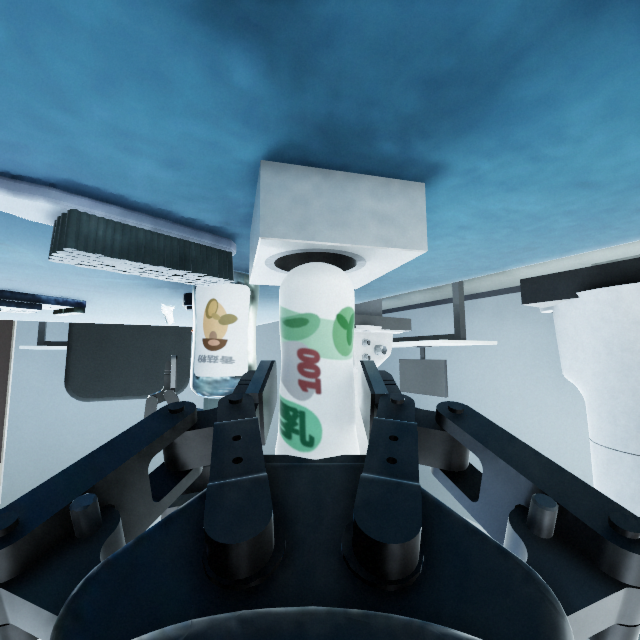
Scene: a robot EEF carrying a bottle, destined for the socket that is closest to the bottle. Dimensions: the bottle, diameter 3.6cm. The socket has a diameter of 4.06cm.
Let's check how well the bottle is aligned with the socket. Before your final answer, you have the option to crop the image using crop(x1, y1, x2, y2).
crop(160, 200, 480, 520)
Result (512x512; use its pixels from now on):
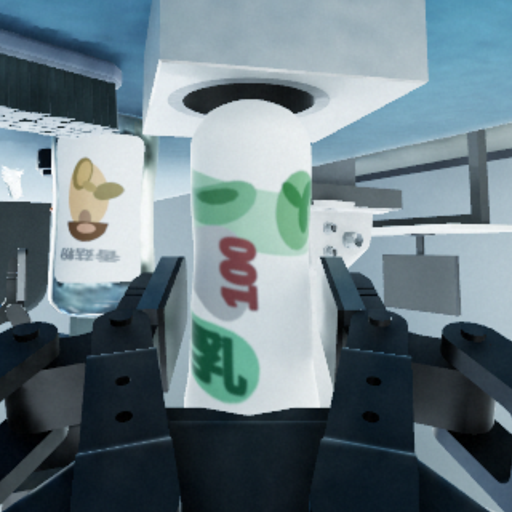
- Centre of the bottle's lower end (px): [250, 111]
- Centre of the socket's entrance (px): [248, 103]
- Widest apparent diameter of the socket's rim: 133 px
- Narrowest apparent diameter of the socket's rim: 36 px
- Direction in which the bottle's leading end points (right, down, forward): [-0.01, -0.97, 0.25]
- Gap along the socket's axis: 2.4 mm
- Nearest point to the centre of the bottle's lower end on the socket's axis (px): [248, 111]
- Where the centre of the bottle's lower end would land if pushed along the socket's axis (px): [250, 103]
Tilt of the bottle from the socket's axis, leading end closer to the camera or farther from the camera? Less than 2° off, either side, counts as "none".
Farther
